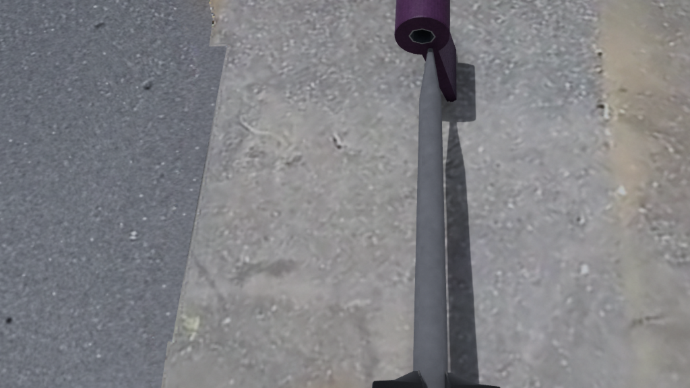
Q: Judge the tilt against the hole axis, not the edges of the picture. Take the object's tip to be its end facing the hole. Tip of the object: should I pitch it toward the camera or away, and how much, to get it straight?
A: Toward, 4°
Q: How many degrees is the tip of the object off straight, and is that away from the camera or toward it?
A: 4°, away from the camera
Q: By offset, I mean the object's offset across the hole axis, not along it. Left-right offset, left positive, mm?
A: -3.2 mm
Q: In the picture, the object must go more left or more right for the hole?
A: More left
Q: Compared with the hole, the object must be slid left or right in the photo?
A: Left
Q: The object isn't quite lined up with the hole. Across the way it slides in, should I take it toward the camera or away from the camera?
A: toward
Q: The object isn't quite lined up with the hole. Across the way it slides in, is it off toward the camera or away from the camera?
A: away
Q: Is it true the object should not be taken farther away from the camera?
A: Yes
